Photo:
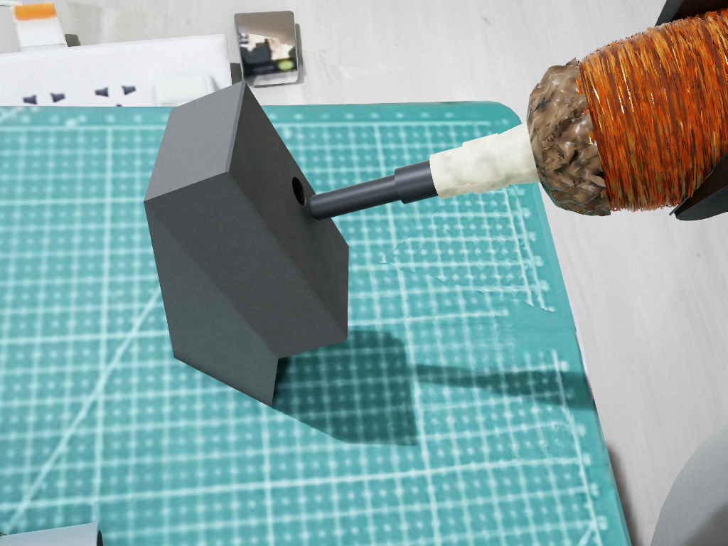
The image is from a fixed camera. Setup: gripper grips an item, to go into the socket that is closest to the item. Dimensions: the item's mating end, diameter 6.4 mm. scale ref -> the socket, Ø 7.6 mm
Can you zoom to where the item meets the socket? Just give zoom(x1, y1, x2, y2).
zoom(260, 120, 420, 280)
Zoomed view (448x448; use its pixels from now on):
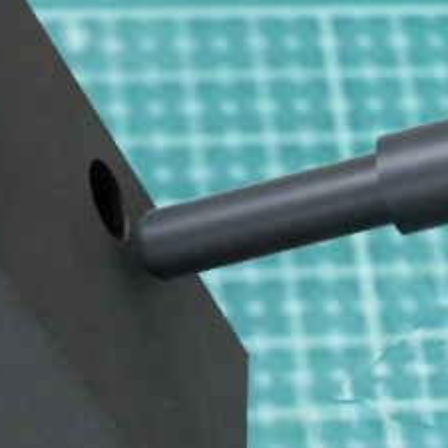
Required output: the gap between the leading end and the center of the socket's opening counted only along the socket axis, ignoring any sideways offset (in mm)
1.7 mm
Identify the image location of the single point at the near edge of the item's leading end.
[135, 253]
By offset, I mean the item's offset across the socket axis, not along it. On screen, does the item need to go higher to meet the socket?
Yes
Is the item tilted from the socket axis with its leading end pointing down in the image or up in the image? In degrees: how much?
up, 4 degrees
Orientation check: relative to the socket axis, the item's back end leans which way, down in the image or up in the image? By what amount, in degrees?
down, 4 degrees
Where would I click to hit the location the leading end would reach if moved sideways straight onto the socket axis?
[126, 194]
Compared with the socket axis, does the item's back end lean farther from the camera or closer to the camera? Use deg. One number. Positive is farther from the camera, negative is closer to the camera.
-1
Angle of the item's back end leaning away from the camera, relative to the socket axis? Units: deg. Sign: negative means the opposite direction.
-1
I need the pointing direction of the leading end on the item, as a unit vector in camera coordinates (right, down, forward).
[-0.93, 0.21, 0.30]
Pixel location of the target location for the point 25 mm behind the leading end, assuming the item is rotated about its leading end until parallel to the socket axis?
[411, 161]
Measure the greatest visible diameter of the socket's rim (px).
87 px
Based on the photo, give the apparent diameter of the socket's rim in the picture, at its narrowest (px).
29 px
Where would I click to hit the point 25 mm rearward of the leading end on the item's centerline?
[415, 179]
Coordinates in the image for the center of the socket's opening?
[109, 200]
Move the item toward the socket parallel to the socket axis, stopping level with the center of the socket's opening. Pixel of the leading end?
[129, 254]
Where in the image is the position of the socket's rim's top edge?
[95, 158]
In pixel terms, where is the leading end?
[147, 248]
